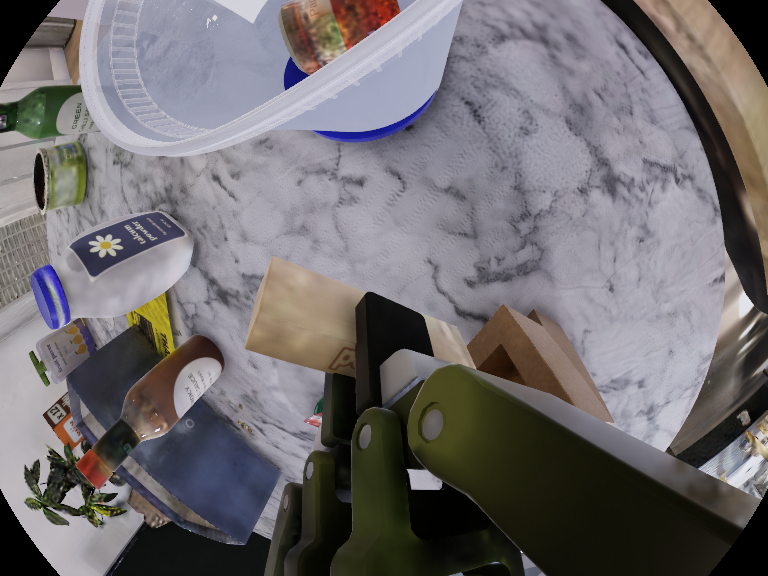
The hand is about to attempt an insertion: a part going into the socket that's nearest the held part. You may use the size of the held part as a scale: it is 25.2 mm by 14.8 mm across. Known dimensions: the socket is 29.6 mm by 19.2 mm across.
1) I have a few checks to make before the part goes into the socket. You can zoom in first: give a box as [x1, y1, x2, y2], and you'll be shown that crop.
[190, 140, 590, 540]
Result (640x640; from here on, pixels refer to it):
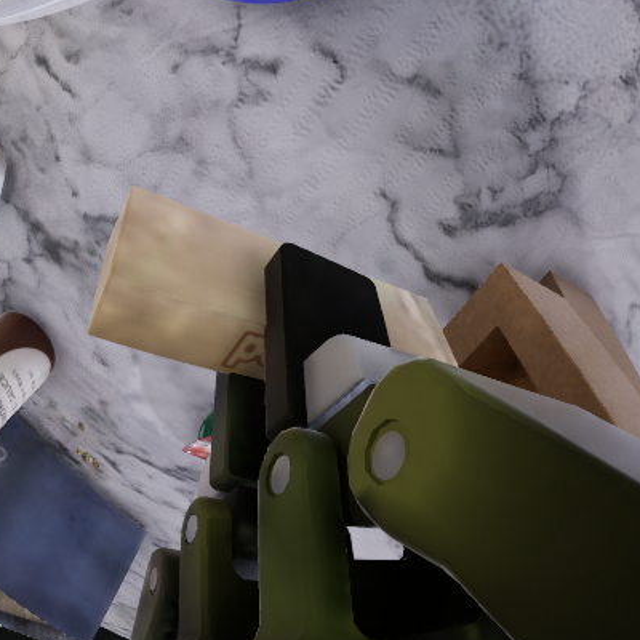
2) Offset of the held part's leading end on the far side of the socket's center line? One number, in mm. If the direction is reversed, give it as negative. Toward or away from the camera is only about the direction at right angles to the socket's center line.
-6.1
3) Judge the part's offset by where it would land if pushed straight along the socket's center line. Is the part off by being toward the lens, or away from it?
Toward the lens, 6.1 mm.
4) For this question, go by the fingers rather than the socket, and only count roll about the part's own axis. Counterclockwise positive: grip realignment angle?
-2.9°
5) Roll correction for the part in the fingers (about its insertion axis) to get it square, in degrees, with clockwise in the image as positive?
2.9°
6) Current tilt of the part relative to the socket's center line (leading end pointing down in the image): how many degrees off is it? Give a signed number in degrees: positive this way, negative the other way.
-2.6
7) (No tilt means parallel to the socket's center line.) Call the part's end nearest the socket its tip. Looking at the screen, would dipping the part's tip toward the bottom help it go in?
Yes
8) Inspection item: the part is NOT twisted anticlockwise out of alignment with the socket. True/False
True
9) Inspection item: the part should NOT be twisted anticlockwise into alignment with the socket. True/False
False
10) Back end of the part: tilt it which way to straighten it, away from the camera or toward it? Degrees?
Away from the camera, 4.2°
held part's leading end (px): (425, 354)
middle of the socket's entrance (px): (496, 380)
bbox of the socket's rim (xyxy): [458, 324, 541, 439]
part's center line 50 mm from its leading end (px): (234, 297)
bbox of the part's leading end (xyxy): [391, 297, 464, 414]
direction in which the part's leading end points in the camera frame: [0.83, 0.34, 0.44]
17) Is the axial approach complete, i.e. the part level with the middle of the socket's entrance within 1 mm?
no
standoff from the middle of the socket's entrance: 34.7 mm
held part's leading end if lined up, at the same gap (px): (409, 352)
